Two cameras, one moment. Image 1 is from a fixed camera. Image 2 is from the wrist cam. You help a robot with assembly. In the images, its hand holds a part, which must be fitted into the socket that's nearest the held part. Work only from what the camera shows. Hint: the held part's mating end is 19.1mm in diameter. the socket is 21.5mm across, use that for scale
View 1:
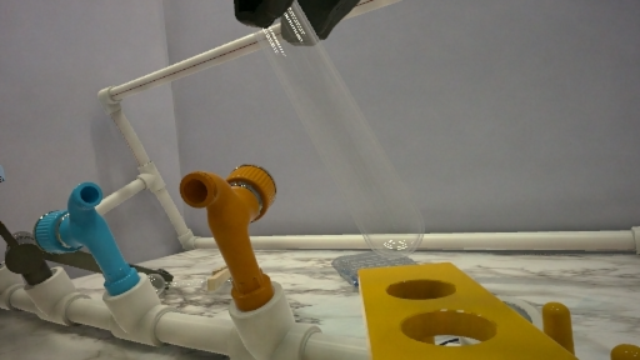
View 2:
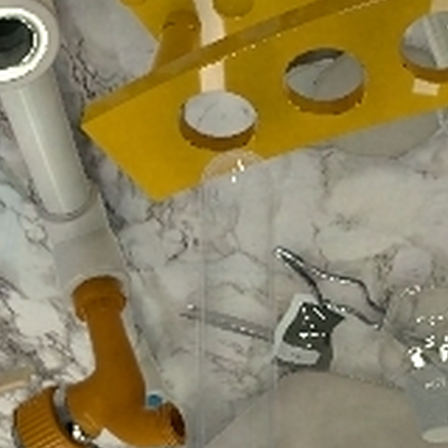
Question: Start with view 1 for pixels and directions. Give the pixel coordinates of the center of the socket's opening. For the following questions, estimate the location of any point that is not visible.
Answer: x=420, y=288
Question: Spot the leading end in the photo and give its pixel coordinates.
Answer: x=408, y=255
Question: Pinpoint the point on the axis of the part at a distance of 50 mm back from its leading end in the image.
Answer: x=334, y=122
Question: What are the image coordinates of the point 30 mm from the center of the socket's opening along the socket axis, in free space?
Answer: x=411, y=197
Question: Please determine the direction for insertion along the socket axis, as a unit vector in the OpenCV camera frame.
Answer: [0.09, 1.00, -0.01]
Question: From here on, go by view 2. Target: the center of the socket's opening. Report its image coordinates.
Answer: x=217, y=122
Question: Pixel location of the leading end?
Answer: x=238, y=153
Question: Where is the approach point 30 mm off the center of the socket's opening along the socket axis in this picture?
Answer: x=209, y=198
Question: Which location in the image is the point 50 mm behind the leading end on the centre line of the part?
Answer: x=236, y=339
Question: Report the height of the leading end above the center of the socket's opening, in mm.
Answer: 12 mm
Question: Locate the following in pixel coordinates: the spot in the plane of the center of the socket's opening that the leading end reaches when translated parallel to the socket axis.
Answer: x=240, y=124
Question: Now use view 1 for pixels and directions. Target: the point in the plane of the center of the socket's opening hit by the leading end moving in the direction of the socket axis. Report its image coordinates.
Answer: x=412, y=294
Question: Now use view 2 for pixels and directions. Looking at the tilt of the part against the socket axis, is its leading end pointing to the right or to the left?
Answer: left
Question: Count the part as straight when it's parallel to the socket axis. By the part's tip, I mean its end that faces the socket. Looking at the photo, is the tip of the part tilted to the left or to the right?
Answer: To the left.
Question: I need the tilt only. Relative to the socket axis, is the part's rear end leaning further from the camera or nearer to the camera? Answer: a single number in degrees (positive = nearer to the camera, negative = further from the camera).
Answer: -25.1
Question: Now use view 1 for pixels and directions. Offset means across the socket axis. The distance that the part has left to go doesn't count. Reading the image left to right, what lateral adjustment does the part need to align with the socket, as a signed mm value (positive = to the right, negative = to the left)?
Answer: +3 mm
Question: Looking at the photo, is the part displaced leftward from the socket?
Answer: Yes
